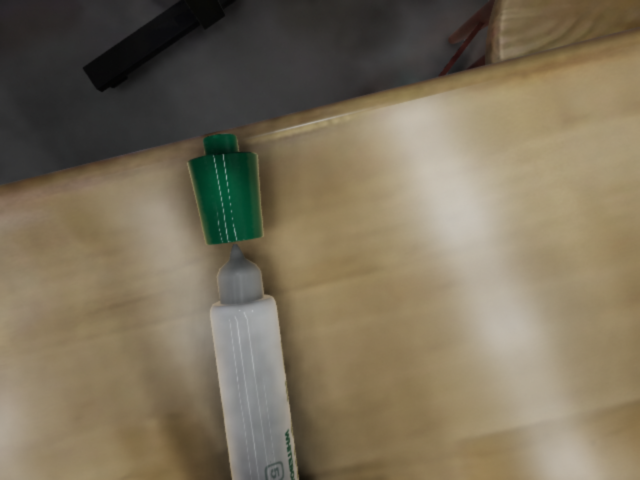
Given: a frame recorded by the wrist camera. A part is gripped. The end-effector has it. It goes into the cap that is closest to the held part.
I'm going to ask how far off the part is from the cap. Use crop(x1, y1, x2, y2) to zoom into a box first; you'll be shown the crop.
crop(120, 210, 330, 420)
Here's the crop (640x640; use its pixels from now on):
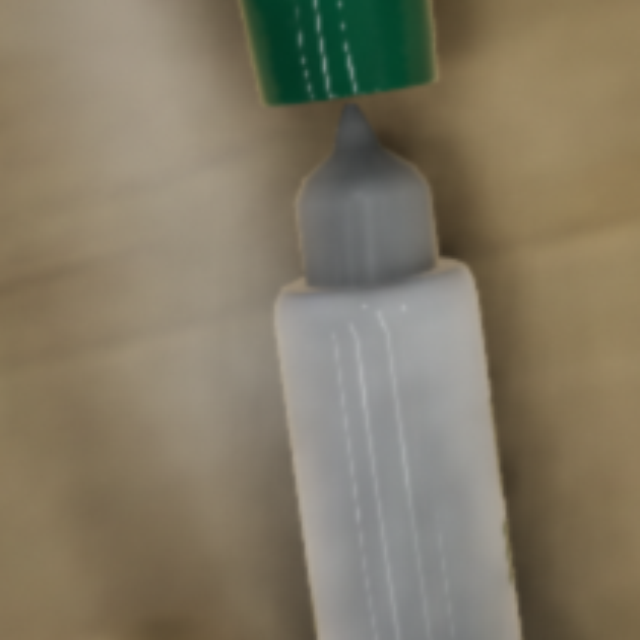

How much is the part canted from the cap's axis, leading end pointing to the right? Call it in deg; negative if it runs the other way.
+1
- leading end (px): (350, 103)
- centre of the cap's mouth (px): (351, 94)
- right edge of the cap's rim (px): (430, 82)
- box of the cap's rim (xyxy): [270, 82, 429, 106]
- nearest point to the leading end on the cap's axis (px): (352, 104)
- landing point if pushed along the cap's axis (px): (349, 93)
